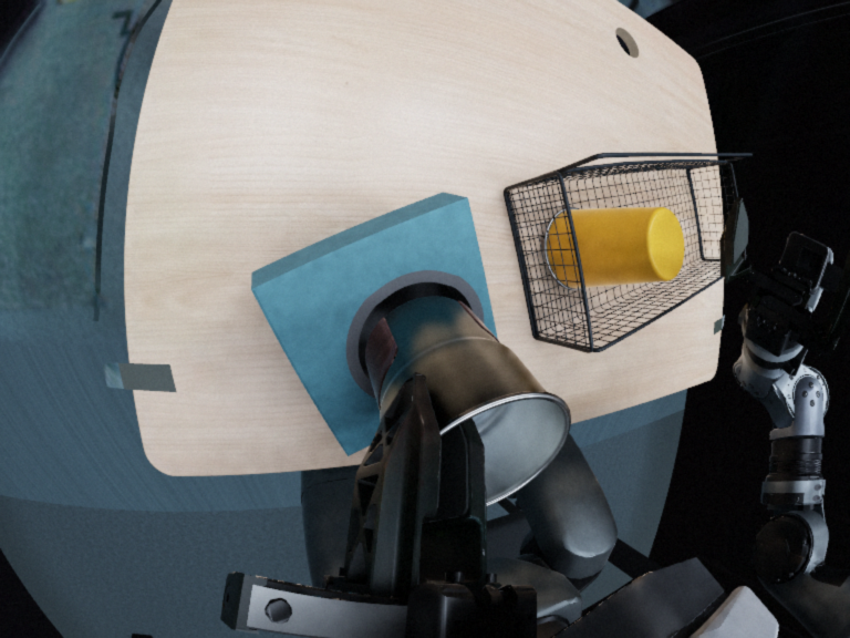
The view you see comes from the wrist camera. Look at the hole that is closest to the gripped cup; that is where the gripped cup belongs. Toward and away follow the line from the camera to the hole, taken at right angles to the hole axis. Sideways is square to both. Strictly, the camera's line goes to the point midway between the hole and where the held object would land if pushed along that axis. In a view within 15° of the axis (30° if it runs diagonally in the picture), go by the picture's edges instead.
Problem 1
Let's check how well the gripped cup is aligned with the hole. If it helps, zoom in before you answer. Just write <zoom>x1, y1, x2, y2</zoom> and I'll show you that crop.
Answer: <zoom>260, 200, 570, 510</zoom>
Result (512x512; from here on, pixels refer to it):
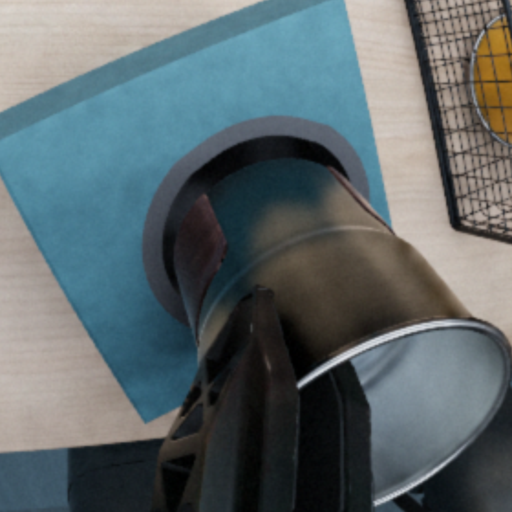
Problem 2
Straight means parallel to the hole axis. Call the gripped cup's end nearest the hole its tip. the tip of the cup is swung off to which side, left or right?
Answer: right
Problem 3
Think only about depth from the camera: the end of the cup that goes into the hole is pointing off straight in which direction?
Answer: Toward the camera
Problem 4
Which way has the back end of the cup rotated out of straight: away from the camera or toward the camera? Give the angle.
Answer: Away from the camera, 3.7°
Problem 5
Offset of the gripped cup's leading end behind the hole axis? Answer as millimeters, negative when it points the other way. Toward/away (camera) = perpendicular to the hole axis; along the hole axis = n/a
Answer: -0.6
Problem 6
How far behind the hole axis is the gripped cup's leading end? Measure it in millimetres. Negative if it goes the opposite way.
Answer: -0.6
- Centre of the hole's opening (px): (264, 233)
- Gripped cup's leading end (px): (268, 240)
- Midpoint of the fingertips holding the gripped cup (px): (284, 298)
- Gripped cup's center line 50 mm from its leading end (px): (327, 344)
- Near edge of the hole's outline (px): (201, 164)
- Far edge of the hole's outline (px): (316, 290)
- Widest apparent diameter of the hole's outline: 210 px
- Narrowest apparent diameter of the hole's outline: 168 px
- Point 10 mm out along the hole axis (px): (276, 247)
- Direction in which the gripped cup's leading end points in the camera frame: [-0.33, -0.52, 0.79]
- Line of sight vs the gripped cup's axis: 41.5 degrees
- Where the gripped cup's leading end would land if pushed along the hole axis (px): (262, 233)
